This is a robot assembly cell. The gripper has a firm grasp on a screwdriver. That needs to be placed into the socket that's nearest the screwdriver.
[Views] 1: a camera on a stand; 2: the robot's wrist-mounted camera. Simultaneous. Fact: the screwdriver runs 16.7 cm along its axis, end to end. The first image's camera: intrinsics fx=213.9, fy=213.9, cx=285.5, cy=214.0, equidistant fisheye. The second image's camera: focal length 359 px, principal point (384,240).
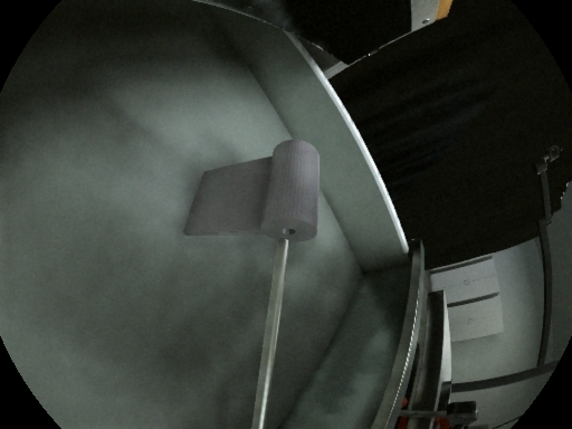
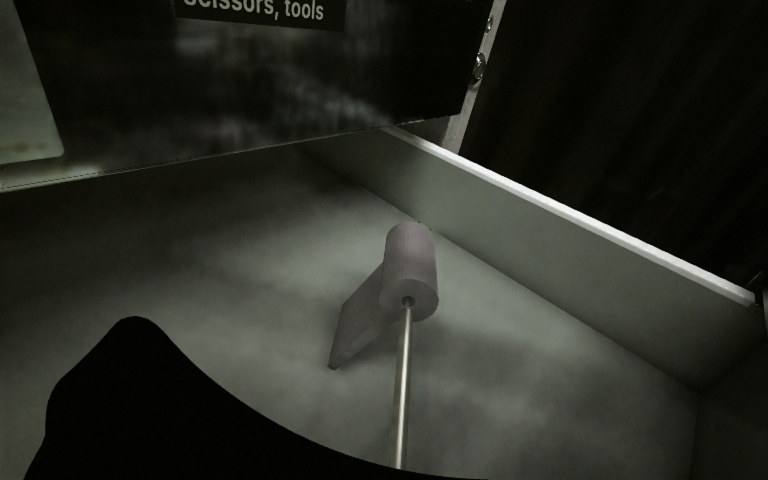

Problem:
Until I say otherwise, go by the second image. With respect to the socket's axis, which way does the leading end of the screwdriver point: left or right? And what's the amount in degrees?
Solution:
Right, 1.1°
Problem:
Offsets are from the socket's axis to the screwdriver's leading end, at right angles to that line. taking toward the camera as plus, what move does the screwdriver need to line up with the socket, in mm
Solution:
+2 mm
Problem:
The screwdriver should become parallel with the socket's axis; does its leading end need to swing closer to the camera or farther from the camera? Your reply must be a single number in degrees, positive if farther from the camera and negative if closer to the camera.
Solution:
+0.7
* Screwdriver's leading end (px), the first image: (284,239)
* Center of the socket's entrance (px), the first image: (288,231)
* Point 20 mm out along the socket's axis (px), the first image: (283,283)
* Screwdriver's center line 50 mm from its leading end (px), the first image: (266,373)
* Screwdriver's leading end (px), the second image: (407,311)
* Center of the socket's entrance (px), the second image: (408,301)
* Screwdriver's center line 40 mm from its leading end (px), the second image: (400,416)
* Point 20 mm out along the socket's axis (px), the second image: (407,344)
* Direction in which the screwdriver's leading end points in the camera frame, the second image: [0.10, -0.57, 0.82]
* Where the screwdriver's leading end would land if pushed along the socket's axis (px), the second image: (407,305)
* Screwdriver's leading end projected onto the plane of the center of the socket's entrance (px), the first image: (285,232)
